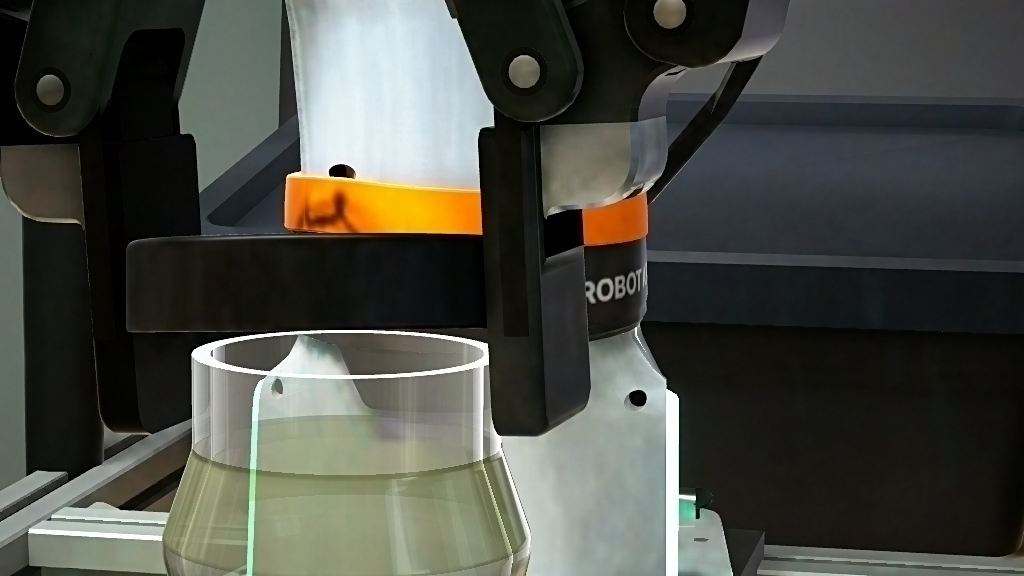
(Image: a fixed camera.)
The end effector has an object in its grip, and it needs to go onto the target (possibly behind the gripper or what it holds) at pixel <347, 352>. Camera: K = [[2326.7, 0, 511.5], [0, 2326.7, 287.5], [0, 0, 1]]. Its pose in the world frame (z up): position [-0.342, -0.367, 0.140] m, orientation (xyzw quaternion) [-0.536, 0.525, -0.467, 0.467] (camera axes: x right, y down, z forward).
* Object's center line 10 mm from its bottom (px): [324, 251]
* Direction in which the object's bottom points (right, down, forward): [0.01, 1.00, -0.01]
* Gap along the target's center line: 3.9 mm
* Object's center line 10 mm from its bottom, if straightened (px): [325, 251]
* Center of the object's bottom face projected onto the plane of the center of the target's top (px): [325, 360]

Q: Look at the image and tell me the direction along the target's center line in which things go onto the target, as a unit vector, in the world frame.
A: [0.00, 0.00, -1.00]

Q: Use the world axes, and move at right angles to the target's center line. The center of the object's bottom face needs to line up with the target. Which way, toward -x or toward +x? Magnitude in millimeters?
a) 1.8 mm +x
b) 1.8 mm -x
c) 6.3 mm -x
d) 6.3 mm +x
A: d

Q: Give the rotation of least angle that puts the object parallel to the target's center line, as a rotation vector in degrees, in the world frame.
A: [1, -8, 0]

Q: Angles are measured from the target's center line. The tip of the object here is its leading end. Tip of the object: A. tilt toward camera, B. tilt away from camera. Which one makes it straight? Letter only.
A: B

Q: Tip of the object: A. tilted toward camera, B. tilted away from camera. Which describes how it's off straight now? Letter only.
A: A

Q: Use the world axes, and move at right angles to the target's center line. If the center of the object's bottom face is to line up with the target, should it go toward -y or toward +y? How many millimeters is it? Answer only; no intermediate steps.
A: 2.3 mm -y

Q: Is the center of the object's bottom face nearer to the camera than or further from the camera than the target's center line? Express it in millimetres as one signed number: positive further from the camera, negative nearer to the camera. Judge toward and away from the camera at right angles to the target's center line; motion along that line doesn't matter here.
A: -6.1

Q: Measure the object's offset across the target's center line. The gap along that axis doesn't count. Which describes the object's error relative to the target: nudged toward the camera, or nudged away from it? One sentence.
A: It's nudged toward the camera.

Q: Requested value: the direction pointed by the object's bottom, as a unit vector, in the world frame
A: [-0.14, -0.02, -0.99]
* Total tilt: 8°
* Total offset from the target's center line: 6.8 mm
